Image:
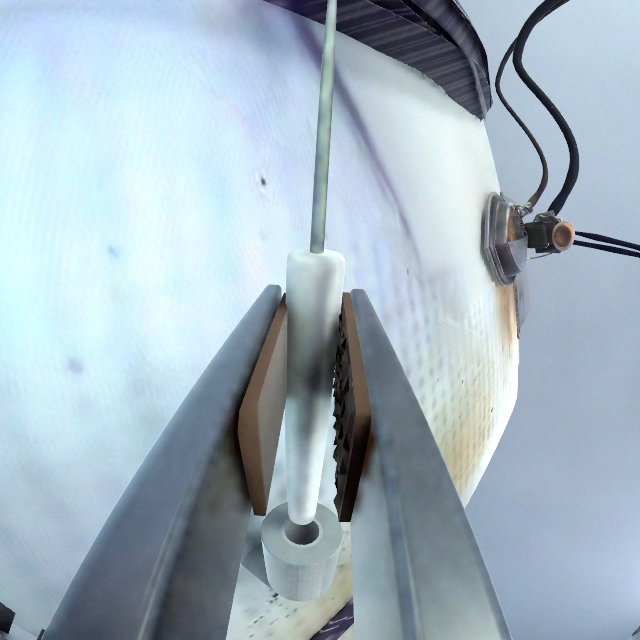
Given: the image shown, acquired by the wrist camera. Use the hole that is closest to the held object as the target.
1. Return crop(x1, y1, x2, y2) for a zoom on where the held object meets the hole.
crop(250, 450, 370, 570)
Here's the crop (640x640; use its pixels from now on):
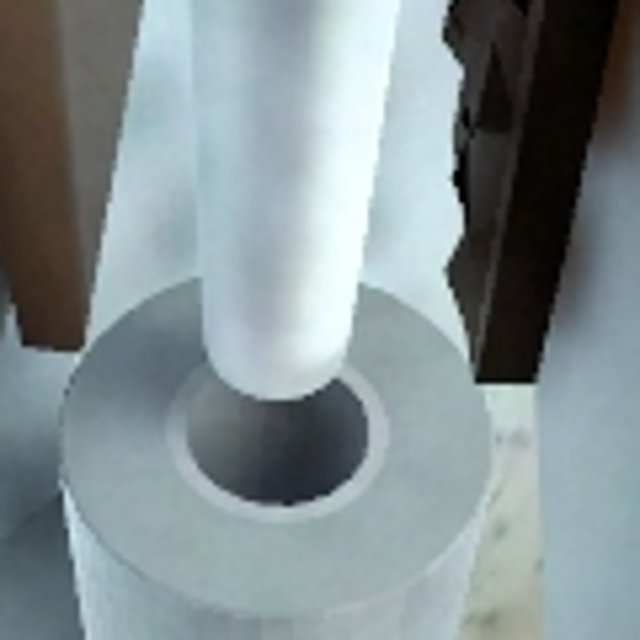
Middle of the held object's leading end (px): [275, 350]
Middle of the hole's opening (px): [277, 429]
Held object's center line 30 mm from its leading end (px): [289, 85]
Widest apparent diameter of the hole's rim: 186 px
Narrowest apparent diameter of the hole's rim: 149 px
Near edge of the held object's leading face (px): [273, 408]
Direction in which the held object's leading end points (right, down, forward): [-0.06, 0.91, 0.40]
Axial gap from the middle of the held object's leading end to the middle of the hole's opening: 7.4 mm
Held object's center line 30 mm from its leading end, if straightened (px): [286, 77]
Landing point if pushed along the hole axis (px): [273, 403]
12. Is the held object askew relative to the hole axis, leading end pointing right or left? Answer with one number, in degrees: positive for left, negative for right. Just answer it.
0
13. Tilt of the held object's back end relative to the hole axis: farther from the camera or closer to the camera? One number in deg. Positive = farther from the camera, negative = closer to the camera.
-1
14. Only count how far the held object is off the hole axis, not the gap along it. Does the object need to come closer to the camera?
Yes.
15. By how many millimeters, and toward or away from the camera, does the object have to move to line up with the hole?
2.4 mm toward the camera.
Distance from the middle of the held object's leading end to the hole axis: 2.4 mm
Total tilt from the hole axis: 1°
